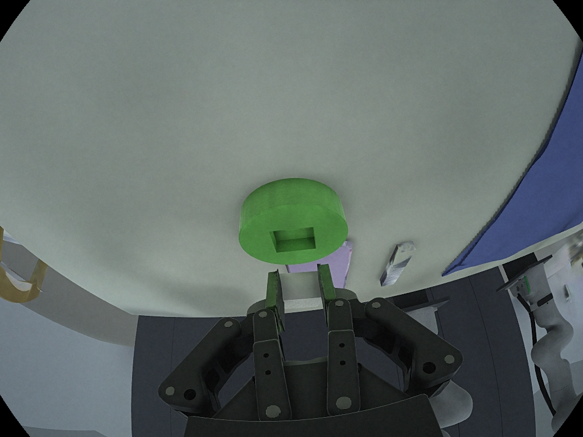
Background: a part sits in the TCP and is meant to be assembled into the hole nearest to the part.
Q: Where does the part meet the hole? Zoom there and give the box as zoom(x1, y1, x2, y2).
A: zoom(220, 190, 360, 330)
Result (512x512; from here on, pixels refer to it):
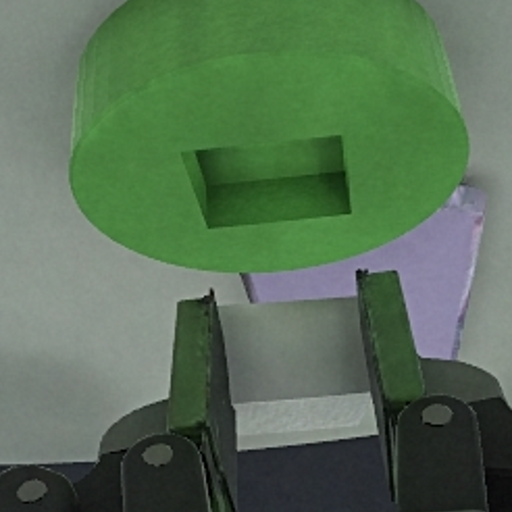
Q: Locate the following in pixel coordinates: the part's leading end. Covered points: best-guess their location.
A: (284, 324)
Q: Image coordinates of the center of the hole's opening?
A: (271, 185)
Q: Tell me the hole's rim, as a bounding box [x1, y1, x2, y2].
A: [180, 133, 351, 229]
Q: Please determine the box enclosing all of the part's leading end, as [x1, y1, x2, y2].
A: [213, 295, 364, 350]
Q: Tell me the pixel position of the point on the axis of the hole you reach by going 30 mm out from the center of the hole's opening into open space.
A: (283, 309)
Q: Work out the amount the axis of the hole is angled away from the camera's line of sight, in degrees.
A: 58°
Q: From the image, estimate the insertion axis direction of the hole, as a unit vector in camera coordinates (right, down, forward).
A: [-0.07, -0.79, 0.61]
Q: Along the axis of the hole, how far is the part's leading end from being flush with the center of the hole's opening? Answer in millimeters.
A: 29.5 mm
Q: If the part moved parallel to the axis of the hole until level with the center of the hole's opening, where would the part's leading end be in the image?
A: (273, 206)
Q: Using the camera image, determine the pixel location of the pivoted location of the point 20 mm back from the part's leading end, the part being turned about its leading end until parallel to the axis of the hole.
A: (293, 413)
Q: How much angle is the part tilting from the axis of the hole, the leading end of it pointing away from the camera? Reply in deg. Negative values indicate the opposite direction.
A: -3
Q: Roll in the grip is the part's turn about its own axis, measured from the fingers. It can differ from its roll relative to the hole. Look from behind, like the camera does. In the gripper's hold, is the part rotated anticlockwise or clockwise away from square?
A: It's rotated clockwise by 10 degrees.
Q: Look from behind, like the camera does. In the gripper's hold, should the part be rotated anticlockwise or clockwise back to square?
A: It should be rotated anticlockwise by 10 degrees.
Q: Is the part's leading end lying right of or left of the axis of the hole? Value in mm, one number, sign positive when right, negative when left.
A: 0.0
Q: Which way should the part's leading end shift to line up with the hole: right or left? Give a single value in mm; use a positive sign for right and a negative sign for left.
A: 0.0
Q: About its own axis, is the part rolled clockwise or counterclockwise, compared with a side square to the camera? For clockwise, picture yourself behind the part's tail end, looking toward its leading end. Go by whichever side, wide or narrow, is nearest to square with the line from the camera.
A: Clockwise
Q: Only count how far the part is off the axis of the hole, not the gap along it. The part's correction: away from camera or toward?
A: Toward the camera.
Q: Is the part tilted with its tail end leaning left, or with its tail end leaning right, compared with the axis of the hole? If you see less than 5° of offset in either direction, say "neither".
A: neither
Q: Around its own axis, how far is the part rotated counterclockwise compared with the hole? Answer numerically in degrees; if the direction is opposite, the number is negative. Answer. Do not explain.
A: -8
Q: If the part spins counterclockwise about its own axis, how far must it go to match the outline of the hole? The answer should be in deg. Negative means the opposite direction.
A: 8
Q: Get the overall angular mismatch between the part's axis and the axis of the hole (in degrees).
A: 3°
